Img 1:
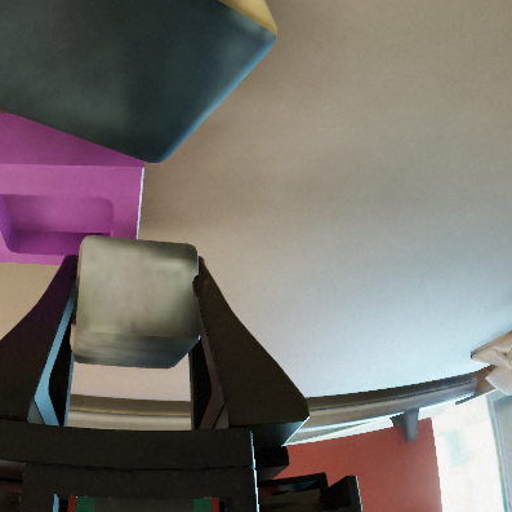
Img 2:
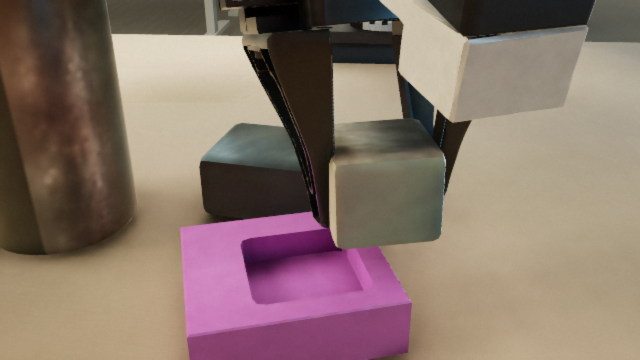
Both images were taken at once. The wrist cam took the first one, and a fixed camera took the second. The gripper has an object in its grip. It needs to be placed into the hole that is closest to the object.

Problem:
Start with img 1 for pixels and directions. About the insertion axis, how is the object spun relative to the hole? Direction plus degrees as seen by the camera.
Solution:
CW 6.4°
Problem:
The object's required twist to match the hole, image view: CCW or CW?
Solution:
CCW
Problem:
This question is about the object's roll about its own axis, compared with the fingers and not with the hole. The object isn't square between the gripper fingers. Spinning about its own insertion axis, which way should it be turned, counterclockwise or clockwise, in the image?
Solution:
counterclockwise
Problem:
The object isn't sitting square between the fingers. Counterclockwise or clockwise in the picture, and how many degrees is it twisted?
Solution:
Clockwise, 8.3°
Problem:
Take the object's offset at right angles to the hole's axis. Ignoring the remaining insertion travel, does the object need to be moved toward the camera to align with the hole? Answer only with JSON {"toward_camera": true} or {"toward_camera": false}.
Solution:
{"toward_camera": false}
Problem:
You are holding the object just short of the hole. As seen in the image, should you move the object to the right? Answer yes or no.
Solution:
No
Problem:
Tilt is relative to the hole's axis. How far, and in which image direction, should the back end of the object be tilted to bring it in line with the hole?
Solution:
1.6° to the right
